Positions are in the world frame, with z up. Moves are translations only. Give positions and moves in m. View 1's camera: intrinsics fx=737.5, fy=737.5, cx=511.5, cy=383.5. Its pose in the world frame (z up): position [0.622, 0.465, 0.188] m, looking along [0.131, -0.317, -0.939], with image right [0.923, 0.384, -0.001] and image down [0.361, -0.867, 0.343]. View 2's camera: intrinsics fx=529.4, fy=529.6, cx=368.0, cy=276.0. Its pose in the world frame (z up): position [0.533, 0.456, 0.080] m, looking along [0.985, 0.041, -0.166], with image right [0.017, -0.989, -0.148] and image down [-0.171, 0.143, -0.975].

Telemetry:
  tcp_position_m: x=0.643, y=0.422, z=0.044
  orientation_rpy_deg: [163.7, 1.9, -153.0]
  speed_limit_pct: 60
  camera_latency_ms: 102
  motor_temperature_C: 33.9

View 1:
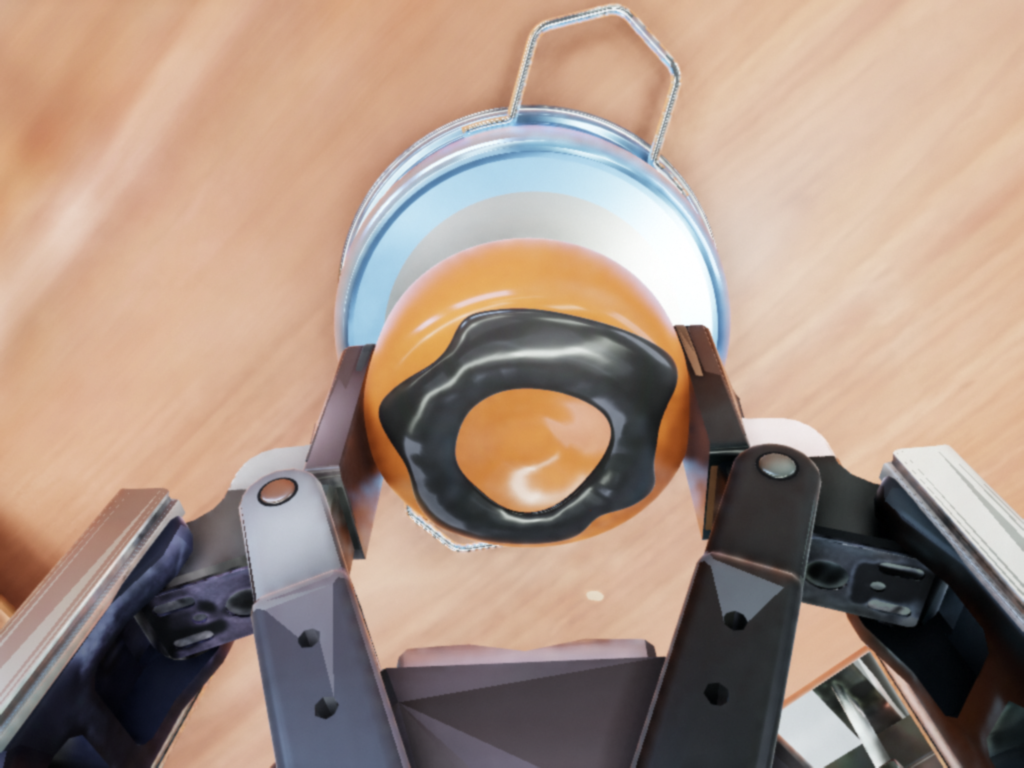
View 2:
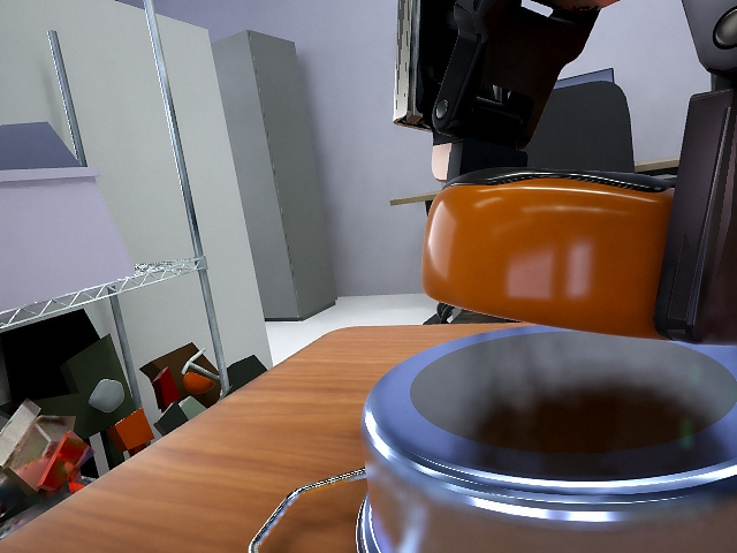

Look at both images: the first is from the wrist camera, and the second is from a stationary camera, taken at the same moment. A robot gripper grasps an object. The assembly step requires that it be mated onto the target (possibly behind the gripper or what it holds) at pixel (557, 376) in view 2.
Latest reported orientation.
[163.7, 1.9, -153.0]
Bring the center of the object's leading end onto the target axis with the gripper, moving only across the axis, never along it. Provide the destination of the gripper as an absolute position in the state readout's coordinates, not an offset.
x=0.644, y=0.423, z=0.044
